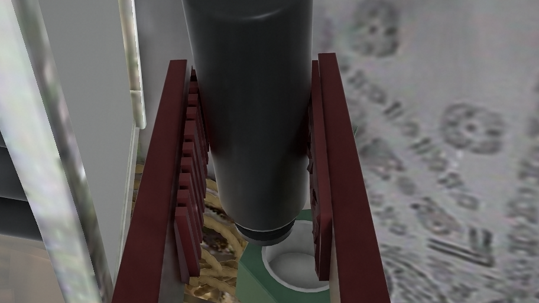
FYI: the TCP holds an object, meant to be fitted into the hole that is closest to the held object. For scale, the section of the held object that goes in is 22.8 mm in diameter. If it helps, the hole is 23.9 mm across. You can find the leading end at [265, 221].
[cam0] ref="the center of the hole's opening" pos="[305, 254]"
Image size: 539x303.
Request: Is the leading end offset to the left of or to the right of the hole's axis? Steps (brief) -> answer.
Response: Leading end at [265, 221], hole at [305, 254]
Gap along the axis ≈ 15.9 mm
Pushed straight in, it lands at [260, 254]
Its miss has a component of 44.1 px to the left
Scale that way ≈ 3.34 px/mm
Offset = 44.1 / 3.34 = 13.2 mm
So: left

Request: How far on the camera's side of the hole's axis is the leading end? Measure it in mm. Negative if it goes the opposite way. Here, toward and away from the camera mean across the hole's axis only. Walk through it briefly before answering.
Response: Leading end at [265, 221], hole at [305, 254]
Gap along the axis ≈ 15.9 mm
Pushed straight in, it lands at [260, 254]
Its miss has a component of 8.3 px nearer to the camera
Scale that way ≈ 2.71 px/mm
Offset = 8.3 / 2.71 = 3.1 mm
So: 3.1

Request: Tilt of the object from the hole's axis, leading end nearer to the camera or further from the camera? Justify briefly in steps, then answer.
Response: Leading end at [265, 221]
50 mm back along its center line: [255, 108]
If it were straight, that would be at [284, 83]
The difference has a component of 25.9 px nearer to the camera
At about 2.96 px/mm, that's 25.9 / 2.96 = 8.8 mm
Its back end leans asin(8.8 / 50) = 10° that way, so its leading end points further from the camera
So: further

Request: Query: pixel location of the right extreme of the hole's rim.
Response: [344, 262]

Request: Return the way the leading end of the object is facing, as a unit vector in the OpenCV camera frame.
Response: [0.08, 0.56, 0.82]
